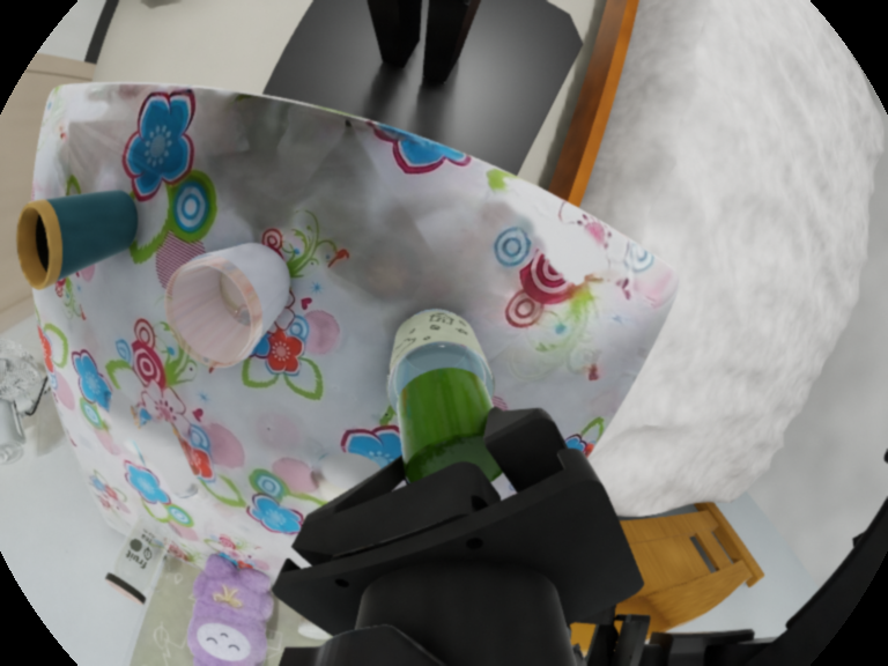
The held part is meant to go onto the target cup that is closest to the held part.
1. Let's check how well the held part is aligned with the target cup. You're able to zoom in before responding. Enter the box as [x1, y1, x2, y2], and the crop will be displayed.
[320, 300, 530, 510]
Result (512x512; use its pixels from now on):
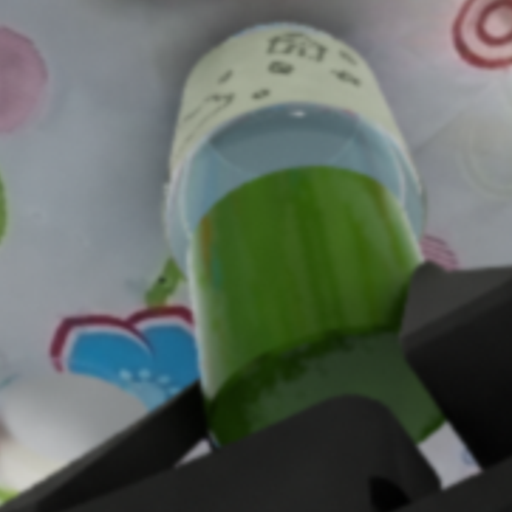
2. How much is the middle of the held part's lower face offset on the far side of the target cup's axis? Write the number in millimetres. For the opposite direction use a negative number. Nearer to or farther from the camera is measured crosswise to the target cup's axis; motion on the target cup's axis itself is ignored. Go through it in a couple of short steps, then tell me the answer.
Leading end at (300, 253), target cup at (296, 228)
Gap along the axis ≈ 15.7 mm
Pushed straight on, it lands at (295, 216)
Its miss has a component of 12.4 px toward the camera
Scale that way ≈ 3.32 px/mm
Offset = 12.4 / 3.32 = 3.7 mm
Final answer: -3.7
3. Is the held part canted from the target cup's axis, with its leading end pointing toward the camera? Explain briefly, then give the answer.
If it were straight, the held part would be seen about 36° from end-on
It's seen about 46° from end-on
Its rear end leans 46 - 36 = 10° away from the camera, so its leading end points toward the camera
Final answer: Yes
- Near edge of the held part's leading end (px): (290, 168)
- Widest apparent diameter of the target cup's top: 251 px
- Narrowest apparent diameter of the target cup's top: 207 px
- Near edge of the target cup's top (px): (281, 116)
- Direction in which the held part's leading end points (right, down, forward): [-0.17, -0.54, 0.82]
